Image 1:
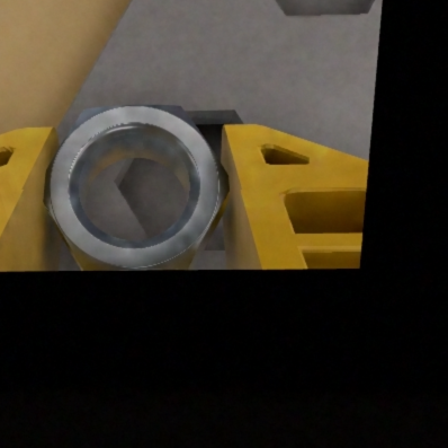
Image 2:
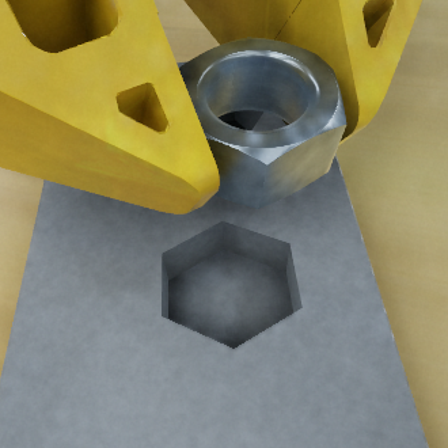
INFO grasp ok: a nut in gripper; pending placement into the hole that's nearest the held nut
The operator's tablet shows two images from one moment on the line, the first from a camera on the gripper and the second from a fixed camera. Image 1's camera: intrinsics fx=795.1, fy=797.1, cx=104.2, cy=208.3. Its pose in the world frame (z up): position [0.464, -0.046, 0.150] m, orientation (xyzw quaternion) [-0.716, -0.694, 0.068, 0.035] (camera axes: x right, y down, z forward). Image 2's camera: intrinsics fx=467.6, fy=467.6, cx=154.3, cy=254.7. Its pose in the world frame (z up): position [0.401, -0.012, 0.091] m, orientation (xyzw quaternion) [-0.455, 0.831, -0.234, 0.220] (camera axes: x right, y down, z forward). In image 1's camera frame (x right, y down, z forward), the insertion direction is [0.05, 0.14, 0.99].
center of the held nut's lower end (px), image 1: (136, 209)
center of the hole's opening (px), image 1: (196, 179)
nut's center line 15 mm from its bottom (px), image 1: (132, 175)
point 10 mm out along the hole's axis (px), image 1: (200, 168)
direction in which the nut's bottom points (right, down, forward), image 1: [0.07, 0.28, 0.96]
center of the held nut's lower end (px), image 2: (249, 147)
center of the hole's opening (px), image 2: (227, 278)
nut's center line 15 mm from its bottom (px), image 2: (261, 67)
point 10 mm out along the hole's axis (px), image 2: (225, 244)
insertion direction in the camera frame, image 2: [0.15, 0.59, 0.79]
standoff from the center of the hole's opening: 19.8 mm
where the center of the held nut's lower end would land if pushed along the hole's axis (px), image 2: (248, 226)
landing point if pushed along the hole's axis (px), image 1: (137, 226)
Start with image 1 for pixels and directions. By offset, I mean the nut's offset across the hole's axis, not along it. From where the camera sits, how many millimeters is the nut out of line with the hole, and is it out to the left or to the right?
9.8 mm, to the left
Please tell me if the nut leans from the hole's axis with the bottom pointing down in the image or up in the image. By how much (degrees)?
down, 8°
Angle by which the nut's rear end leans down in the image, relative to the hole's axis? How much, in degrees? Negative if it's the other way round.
-8
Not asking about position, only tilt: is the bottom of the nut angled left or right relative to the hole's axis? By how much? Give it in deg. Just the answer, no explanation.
right, 1°
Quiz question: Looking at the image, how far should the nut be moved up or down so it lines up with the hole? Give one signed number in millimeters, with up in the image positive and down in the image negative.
+7.8 mm
